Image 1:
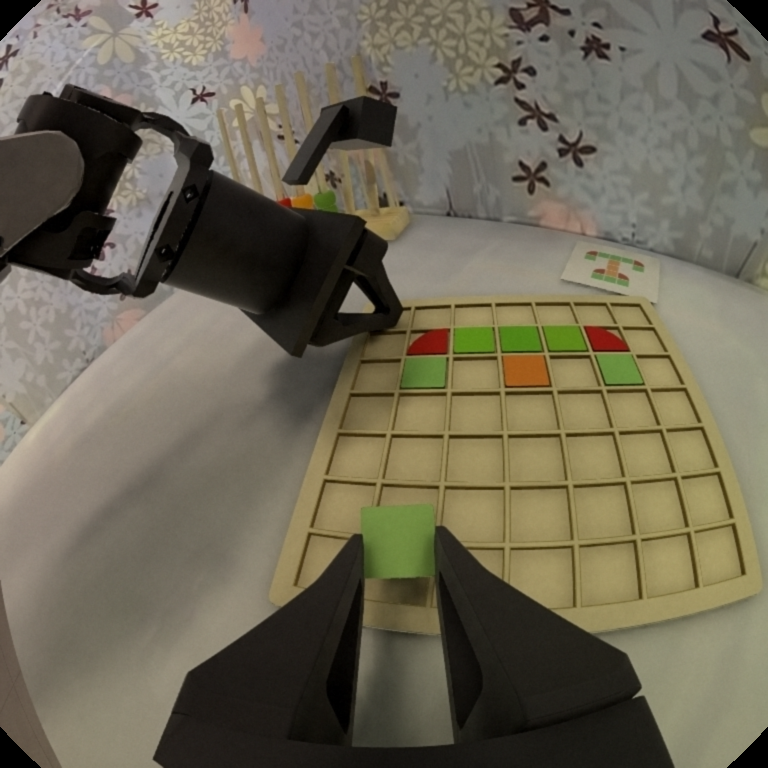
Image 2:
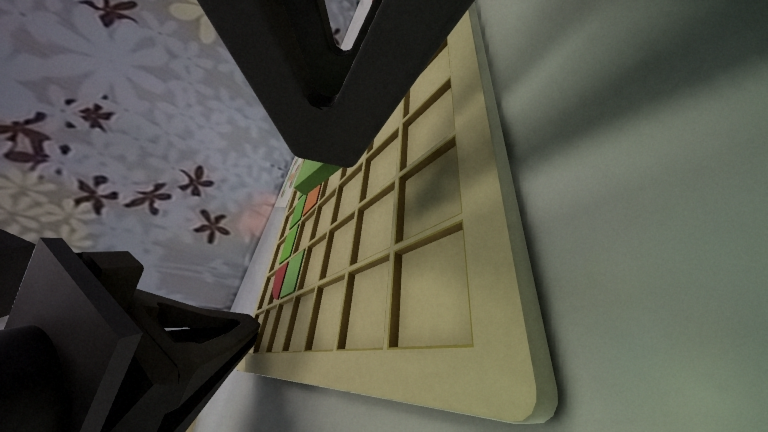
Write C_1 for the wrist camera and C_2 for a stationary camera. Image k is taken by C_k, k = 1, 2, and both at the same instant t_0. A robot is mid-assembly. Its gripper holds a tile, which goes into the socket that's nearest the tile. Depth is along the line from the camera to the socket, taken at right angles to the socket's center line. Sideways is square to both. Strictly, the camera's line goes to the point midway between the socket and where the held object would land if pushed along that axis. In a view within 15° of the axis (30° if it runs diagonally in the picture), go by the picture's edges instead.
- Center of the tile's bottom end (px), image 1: [398, 542]
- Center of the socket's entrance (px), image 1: [396, 572]
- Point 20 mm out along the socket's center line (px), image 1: [386, 559]
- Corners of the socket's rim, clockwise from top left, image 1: [370, 540], [432, 545], [424, 606], [358, 597]
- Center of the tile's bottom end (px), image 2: [341, 146]
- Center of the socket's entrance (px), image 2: [423, 191]
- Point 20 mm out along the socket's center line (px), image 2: [369, 161]
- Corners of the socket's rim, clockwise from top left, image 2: [399, 177], [454, 135], [460, 212], [394, 243]
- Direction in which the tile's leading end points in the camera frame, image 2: [0.66, 0.53, 0.53]
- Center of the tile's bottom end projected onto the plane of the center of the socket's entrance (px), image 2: [413, 185]
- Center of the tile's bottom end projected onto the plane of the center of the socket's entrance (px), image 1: [409, 562]

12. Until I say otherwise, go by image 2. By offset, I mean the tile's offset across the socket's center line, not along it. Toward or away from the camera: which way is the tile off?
Away from the camera

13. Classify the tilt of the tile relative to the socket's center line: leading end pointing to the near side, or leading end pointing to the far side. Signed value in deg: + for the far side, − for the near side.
2

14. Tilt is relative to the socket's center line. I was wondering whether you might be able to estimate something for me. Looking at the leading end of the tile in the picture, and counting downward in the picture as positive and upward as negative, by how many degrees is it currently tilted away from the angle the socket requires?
+13°

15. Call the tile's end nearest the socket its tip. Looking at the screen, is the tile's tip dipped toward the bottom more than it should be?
Yes

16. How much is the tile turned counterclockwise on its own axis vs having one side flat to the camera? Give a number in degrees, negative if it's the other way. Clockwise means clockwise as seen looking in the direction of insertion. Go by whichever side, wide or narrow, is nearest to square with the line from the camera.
-32

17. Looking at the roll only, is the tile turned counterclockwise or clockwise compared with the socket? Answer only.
Counterclockwise

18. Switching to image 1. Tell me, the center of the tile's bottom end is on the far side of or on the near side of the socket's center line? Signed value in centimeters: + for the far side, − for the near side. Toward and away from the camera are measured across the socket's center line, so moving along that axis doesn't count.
0.1

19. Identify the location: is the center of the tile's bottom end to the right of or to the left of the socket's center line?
Right

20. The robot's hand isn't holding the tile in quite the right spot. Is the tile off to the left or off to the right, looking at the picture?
It's off to the right.
